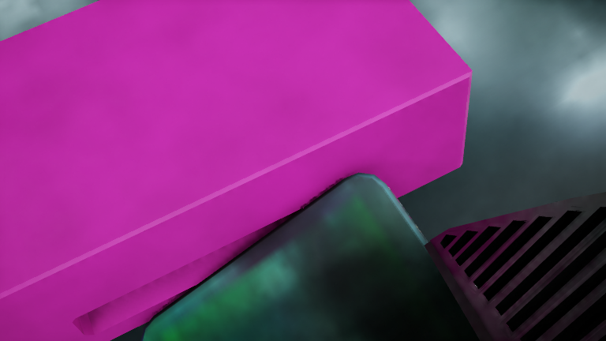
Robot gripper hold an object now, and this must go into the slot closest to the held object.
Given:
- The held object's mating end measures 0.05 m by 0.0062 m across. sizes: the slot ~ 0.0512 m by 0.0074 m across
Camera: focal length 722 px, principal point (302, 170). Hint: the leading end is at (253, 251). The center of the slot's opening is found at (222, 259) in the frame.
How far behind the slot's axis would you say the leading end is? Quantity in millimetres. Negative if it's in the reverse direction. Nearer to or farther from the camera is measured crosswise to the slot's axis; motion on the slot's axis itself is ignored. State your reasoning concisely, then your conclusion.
Leading end at (253, 251), slot at (222, 259)
Gap along the axis ≈ 0.5 mm
Pushed straight in, it lands at (252, 248)
Its miss has a component of 3.7 px away from the viewer
Scale that way ≈ 2.99 px/mm
Offset = 3.7 / 2.99 = 1.2 mm
So: 1.2

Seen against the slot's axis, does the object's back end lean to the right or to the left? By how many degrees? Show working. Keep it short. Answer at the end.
Leading end at (253, 251)
10 mm back along its center line: (281, 300)
If it were straight, that would be at (277, 298)
The difference has a component of 2.9 px to the right
At about 6.17 px/mm, that's 2.9 / 6.17 = 0.5 mm
Its back end leans asin(0.5 / 10) = 3° that way, so its leading end points to the left
So: 3° right

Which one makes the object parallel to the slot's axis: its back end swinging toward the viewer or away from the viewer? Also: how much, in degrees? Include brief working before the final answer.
If it were straight, the object would be seen about 60° from end-on
It's seen about 69° from end-on
Its back end leans 69 - 60 = 9° away from the viewer, so its leading end points toward the viewer
So: 9° toward

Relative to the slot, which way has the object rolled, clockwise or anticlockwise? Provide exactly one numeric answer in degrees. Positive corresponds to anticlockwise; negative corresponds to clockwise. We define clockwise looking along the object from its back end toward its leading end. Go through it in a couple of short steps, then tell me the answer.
Across its leading end, its midline runs from (146, 327) to (364, 170)
Matched to the slot, that would run from (128, 320) to (369, 186)
So it's rolled about 19° anticlockwise
So: 19

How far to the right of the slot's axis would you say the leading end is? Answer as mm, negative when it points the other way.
5.2

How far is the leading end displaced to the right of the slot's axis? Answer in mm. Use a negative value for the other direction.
5.2

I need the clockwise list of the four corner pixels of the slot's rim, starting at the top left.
(70, 320), (355, 182), (358, 205), (87, 338)

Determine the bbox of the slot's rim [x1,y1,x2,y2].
[70, 182, 358, 338]

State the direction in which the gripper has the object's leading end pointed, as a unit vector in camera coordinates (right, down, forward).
[-0.50, -0.76, 0.41]

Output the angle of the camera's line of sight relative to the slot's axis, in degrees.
60

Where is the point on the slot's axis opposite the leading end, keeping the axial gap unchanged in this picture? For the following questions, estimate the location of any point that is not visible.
(223, 261)
